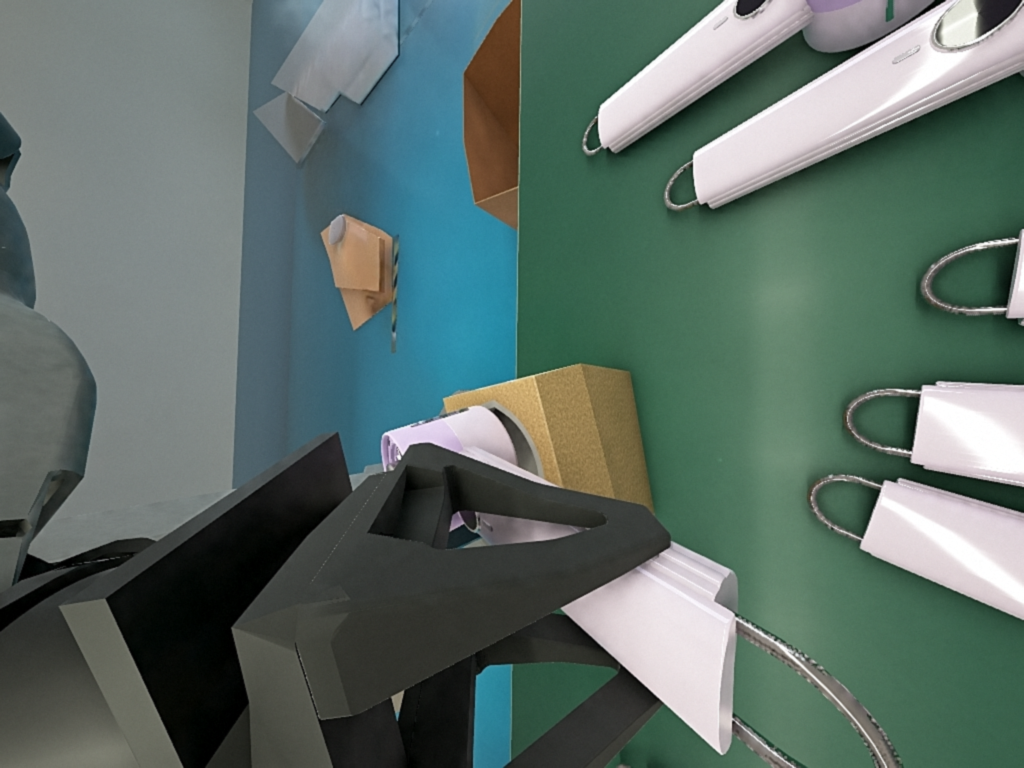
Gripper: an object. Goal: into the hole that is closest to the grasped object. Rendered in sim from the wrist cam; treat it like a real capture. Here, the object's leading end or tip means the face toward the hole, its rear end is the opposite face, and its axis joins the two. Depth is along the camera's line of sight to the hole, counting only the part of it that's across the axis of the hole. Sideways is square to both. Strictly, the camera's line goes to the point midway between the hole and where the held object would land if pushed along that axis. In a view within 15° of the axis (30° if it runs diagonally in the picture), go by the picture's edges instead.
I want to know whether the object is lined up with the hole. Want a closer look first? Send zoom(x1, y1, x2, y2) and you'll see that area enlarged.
zoom(370, 340, 580, 550)
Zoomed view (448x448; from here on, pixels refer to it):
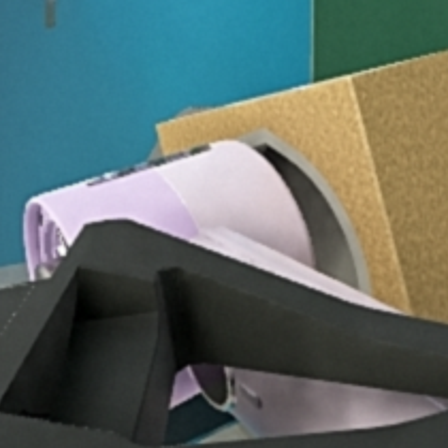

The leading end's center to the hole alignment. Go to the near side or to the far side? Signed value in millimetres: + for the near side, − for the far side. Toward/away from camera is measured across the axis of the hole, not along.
2.5

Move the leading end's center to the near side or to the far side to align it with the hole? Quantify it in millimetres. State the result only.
2.5 mm to the near side

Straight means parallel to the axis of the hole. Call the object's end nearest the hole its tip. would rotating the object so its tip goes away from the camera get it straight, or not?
yes

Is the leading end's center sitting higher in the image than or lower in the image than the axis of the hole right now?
higher

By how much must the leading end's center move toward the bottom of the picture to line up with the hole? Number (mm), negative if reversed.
8.2
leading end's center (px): (254,237)
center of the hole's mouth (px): (280,255)
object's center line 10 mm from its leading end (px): (227,249)
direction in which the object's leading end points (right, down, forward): [0.78, -0.22, 0.58]
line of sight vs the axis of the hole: 58.7 deg
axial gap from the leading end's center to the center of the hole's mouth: 4.4 mm
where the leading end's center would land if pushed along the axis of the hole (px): (266,232)
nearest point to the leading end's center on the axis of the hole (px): (269,261)
